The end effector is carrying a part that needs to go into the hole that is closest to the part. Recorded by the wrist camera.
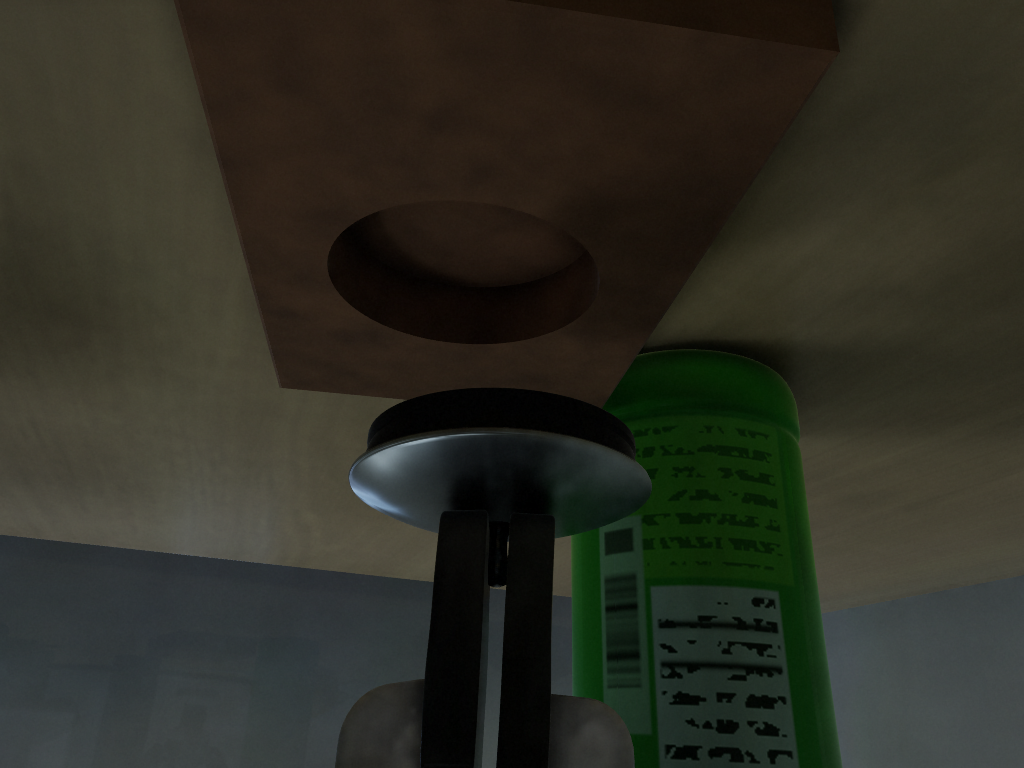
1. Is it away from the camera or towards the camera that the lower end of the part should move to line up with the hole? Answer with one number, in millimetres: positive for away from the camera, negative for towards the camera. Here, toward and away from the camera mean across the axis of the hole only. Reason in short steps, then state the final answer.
Leading end at (501, 445), hole at (464, 283)
Gap along the axis ≈ 34.1 mm
Pushed straight in, it lands at (509, 277)
Its miss has a component of 8.9 px towards the camera
Scale that way ≈ 2.71 px/mm
Offset = 8.9 / 2.71 = 3.3 mm
=> 3.3
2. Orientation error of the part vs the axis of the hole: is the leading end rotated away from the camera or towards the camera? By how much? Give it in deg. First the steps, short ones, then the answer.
If it were straight, the part would be seen about 70° from end-on
It's seen about 68° from end-on
Its tail end leans 70 - 68 = 2° towards the camera, so its leading end points away from the camera
=> 2° away
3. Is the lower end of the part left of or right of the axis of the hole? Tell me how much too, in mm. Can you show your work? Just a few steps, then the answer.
Leading end at (501, 445), hole at (464, 283)
Gap along the axis ≈ 34.1 mm
Pushed straight in, it lands at (509, 277)
Its miss has a component of 45.3 px right
Scale that way ≈ 5.2 px/mm
Offset = 45.3 / 5.2 = 8.7 mm
=> 8.7 mm right
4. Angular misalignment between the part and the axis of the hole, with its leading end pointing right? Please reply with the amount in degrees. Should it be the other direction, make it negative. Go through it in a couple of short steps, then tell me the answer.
Leading end at (501, 445)
20 mm back along its center line: (497, 559)
If it were straight, that would be at (496, 560)
The difference has a component of 0.9 px right
At about 6.12 px/mm, that's 0.9 / 6.12 = 0.1 mm
Its tail end leans asin(0.1 / 20) = 0° that way
=> 0
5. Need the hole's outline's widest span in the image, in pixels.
273
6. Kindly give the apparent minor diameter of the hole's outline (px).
142
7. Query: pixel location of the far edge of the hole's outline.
(463, 343)
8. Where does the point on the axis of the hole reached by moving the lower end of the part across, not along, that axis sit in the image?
(451, 448)
